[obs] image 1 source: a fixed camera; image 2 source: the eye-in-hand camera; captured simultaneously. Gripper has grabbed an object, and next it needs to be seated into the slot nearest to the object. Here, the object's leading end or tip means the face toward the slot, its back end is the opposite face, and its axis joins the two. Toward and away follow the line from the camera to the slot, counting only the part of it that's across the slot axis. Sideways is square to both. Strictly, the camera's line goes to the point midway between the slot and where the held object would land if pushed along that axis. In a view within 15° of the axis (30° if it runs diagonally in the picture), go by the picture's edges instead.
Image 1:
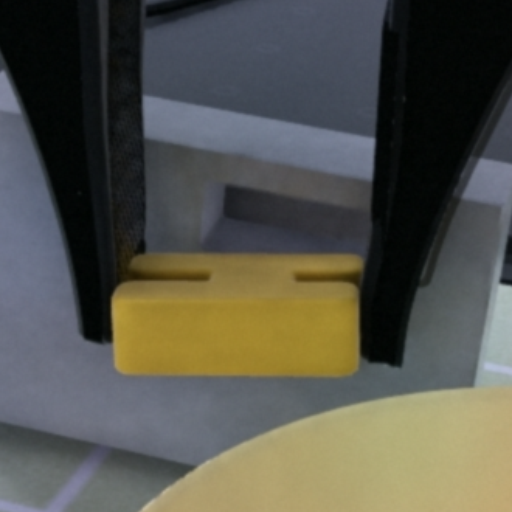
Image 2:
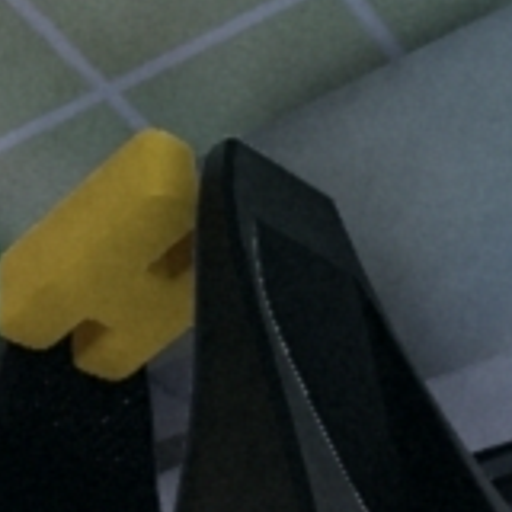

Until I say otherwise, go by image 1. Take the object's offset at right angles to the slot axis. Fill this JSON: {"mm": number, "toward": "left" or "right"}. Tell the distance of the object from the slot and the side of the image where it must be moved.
{"mm": 3.9, "toward": "right"}
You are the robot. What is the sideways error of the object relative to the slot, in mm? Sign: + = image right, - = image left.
-3.9 mm
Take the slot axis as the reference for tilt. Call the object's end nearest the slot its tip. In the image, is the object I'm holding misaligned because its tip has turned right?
No
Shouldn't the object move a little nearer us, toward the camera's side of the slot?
Yes
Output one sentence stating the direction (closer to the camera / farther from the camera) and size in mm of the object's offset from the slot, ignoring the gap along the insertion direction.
The object is 4.5 mm farther from the camera.
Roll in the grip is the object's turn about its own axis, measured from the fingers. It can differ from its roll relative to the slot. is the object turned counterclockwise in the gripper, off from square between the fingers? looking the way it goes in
yes
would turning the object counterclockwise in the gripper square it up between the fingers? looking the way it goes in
no
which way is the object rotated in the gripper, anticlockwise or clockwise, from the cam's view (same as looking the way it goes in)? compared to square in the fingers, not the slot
anticlockwise
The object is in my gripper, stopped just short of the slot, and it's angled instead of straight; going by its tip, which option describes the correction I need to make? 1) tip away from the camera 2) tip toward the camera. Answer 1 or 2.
2
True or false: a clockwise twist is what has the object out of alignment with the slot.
False
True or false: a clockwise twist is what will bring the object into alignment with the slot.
True
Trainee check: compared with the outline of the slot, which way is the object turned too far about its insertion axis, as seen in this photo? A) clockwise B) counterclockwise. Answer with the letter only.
B
